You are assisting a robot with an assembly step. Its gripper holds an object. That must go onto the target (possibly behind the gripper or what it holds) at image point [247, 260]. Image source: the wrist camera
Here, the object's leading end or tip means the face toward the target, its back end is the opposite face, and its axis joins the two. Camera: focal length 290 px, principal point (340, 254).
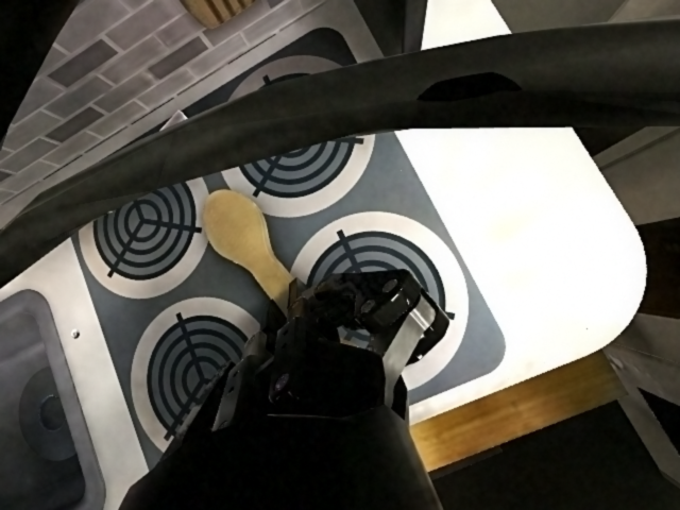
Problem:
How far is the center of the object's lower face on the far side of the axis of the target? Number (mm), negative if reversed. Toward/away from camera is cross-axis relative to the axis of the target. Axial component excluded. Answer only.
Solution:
-24.0

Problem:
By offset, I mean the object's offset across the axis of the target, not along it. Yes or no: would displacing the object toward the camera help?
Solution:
No

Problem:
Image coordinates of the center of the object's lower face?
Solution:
(277, 285)

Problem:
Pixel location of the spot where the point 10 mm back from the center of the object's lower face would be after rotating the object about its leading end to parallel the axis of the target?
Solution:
(272, 285)

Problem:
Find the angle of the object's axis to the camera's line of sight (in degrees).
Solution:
22 degrees

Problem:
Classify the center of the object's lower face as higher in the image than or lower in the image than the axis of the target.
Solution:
lower

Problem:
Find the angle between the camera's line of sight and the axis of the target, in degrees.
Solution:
28 degrees

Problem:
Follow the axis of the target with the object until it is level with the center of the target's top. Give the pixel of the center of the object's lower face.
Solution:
(278, 284)

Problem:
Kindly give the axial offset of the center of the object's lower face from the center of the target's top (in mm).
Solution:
1.8 mm

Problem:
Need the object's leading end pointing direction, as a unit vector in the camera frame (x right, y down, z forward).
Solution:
[0.18, 0.06, 0.98]

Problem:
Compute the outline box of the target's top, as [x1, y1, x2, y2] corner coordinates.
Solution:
[53, 16, 519, 507]

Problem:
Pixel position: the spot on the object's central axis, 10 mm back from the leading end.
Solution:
(271, 285)

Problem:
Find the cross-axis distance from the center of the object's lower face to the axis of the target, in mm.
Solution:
29.1 mm
